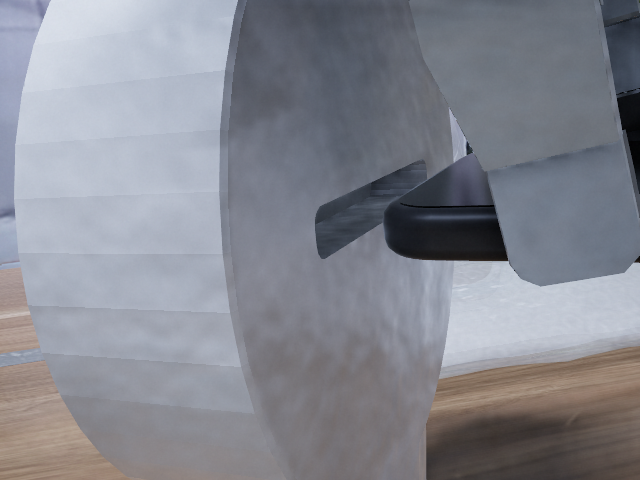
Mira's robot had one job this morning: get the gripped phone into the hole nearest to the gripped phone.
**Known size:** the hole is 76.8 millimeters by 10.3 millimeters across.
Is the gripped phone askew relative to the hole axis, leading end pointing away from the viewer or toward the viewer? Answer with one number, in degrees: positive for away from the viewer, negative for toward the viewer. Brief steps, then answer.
Leading end at (426, 195)
10 mm back along its center line: (472, 194)
If it were straight, that would be at (472, 194)
The difference has a component of 0.2 px toward the viewer
At about 1.06 px/mm, that's 0.2 / 1.06 = 0.2 mm
Its tail end leans asin(0.2 / 10) = 1° that way, so its leading end points away from the viewer
=> 1
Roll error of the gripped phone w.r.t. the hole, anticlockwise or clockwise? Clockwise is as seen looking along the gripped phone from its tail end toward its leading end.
Anticlockwise
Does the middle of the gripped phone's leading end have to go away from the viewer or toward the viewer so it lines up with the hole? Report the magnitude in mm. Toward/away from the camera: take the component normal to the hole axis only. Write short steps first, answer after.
Leading end at (426, 195), hole at (382, 200)
Gap along the axis ≈ 12.4 mm
Pushed straight in, it lands at (373, 197)
Its miss has a component of 8.8 px toward the viewer
Scale that way ≈ 1.48 px/mm
Offset = 8.8 / 1.48 = 5.9 mm
=> 5.9 mm away
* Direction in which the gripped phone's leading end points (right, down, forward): [-0.91, 0.00, 0.43]
